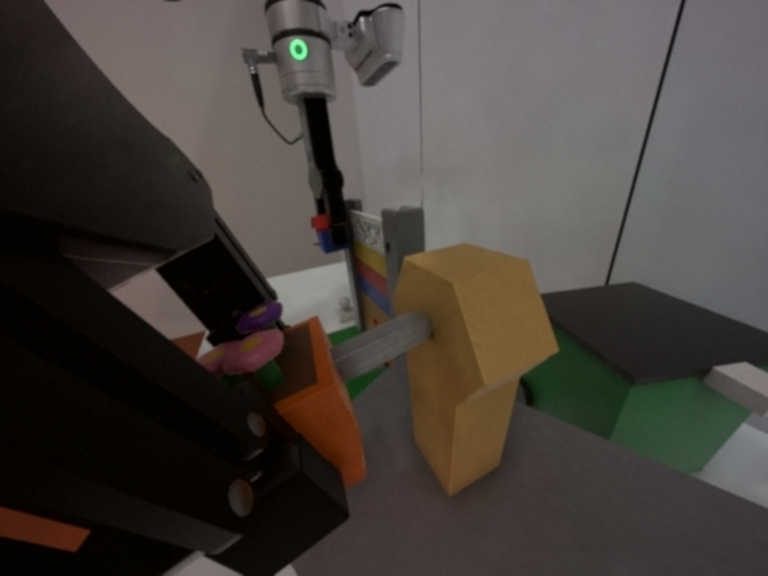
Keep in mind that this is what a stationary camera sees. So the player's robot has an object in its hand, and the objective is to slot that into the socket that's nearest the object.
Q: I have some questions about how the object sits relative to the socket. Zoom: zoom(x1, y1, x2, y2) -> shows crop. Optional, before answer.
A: zoom(350, 260, 530, 440)
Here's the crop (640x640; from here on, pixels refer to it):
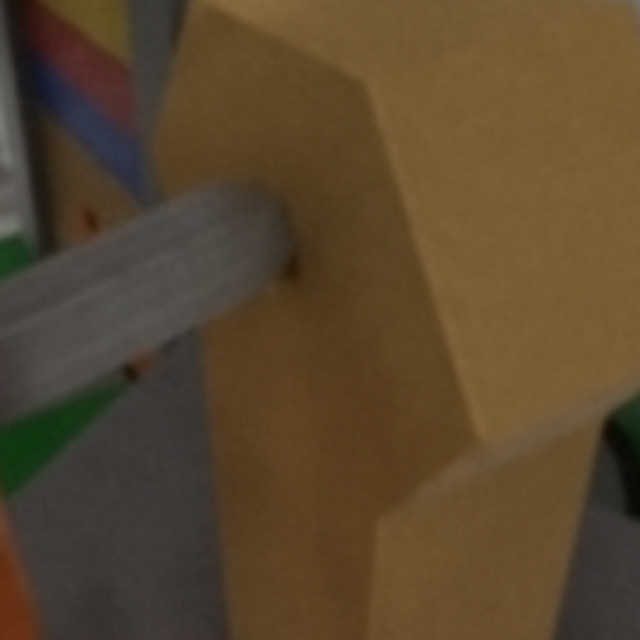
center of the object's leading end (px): (282,213)
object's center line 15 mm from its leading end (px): (111,296)
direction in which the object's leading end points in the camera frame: [0.90, -0.39, 0.21]
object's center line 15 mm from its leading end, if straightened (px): (108,271)
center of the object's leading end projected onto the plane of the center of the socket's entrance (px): (300,207)
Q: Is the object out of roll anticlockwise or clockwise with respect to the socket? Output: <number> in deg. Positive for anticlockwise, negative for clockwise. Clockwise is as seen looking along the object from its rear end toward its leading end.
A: 6
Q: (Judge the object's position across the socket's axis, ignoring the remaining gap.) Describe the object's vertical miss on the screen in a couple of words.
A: Too far up
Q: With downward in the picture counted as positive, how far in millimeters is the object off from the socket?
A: -3.2 mm
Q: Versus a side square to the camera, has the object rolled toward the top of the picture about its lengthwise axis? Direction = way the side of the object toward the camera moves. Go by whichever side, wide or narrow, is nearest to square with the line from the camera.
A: no
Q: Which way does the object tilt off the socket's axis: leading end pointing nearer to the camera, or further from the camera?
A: nearer
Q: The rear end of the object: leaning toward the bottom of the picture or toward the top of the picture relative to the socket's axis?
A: down
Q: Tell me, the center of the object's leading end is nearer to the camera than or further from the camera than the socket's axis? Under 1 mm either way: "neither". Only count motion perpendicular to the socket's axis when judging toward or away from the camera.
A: nearer
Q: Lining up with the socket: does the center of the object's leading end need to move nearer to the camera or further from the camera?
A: further
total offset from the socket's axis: 8.7 mm
